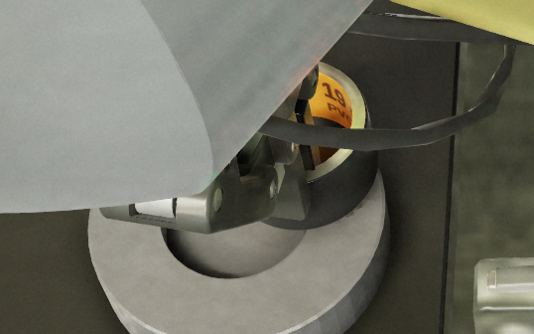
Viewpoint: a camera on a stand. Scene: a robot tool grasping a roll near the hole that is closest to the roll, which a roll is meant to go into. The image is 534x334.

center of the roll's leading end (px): (303, 166)
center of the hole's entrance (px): (234, 210)
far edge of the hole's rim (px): (218, 149)
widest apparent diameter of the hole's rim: 155 px
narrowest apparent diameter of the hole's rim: 130 px
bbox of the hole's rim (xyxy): [159, 146, 312, 278]
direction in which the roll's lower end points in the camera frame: [0.16, 0.56, 0.81]
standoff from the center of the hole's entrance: 0.2 cm
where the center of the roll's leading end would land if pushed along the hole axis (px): (304, 169)

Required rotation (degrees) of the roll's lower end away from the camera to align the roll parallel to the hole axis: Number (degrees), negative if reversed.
0.8

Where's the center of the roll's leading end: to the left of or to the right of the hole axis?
right

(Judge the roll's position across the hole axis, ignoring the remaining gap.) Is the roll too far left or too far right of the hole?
right

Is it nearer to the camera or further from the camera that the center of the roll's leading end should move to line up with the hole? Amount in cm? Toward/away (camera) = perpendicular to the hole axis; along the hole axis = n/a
nearer, 0.8 cm

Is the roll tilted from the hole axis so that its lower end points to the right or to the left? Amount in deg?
right, 1.1°
